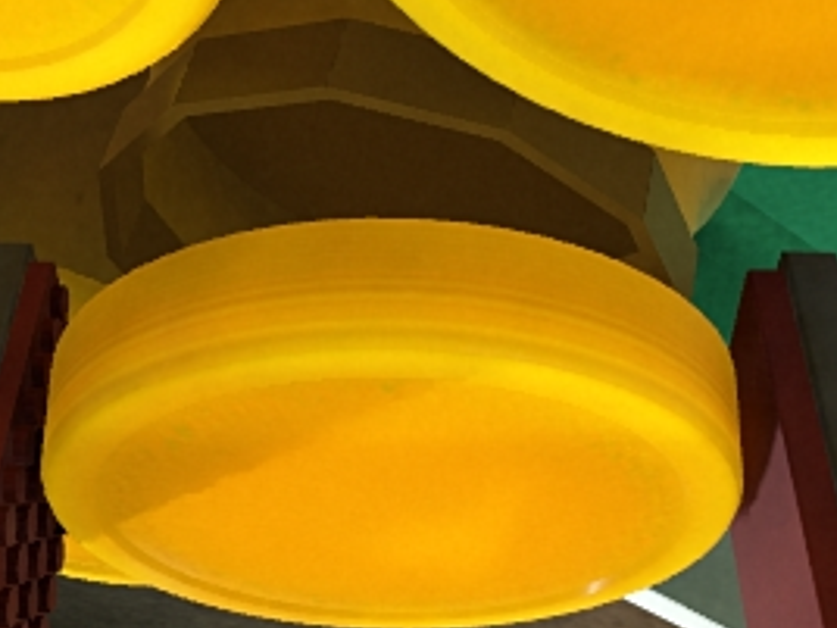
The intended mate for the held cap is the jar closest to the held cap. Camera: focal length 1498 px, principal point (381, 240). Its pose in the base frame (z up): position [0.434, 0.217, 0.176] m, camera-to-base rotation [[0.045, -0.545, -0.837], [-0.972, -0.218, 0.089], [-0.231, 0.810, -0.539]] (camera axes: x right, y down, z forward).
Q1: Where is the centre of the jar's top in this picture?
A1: (381, 286)
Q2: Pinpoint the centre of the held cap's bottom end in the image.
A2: (392, 407)
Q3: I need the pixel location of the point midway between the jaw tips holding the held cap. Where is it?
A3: (404, 319)
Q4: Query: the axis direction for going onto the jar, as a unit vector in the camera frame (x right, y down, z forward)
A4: [0.23, -0.81, 0.54]
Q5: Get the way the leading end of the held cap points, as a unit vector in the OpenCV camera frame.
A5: [0.02, -0.83, 0.55]
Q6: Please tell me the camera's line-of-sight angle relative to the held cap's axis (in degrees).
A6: 63 degrees
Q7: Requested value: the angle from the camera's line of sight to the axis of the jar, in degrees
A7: 59 degrees
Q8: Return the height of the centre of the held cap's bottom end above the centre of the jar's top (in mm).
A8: 8 mm
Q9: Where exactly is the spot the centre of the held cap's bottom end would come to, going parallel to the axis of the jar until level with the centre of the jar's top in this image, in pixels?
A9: (412, 329)
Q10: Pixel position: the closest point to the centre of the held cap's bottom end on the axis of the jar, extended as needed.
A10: (359, 367)
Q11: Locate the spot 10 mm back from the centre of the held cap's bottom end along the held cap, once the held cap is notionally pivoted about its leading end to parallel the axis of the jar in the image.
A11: (365, 511)
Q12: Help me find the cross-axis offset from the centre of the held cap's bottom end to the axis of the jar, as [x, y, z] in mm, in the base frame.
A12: [6.0, 3.2, 0.0]
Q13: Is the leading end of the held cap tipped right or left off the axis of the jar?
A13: left
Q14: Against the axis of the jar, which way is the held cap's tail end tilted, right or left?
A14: right
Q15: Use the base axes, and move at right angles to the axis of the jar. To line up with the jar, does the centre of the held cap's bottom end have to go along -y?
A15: no
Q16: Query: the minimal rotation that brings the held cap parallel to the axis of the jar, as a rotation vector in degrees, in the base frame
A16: [-12, 0, 0]
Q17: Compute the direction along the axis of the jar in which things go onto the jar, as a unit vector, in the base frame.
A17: [0.00, 0.00, -1.00]
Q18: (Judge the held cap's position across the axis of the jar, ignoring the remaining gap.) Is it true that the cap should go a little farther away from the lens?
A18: No
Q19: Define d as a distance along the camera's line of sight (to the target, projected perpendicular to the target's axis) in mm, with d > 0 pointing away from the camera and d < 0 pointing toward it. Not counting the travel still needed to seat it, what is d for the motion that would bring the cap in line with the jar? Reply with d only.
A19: -6
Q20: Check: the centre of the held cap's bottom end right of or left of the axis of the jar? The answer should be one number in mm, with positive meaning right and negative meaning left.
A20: 4
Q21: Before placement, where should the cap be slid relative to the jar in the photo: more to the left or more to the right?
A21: It should be slid more to the left.
